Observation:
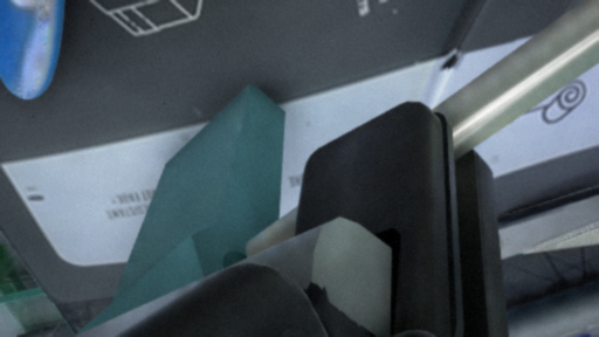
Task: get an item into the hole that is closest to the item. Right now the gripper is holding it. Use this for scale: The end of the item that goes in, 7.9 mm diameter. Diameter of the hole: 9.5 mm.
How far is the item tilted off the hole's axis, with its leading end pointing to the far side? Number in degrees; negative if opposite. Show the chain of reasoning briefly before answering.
If it were straight, the item would be seen about 60° from end-on
It's seen about 64° from end-on
Its tail end leans 64 - 60 = 4° to the far side, so its leading end points to the near side
=> -4

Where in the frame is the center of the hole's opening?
(245, 275)

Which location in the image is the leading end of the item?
(259, 263)

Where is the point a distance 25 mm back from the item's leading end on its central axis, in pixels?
(384, 176)

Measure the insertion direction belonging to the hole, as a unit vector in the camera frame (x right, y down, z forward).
[-0.70, 0.60, 0.39]

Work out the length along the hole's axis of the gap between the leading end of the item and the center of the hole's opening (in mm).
3.2 mm

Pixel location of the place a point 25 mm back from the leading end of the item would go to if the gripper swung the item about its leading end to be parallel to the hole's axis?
(376, 170)

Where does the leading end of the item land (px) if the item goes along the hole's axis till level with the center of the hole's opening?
(245, 274)
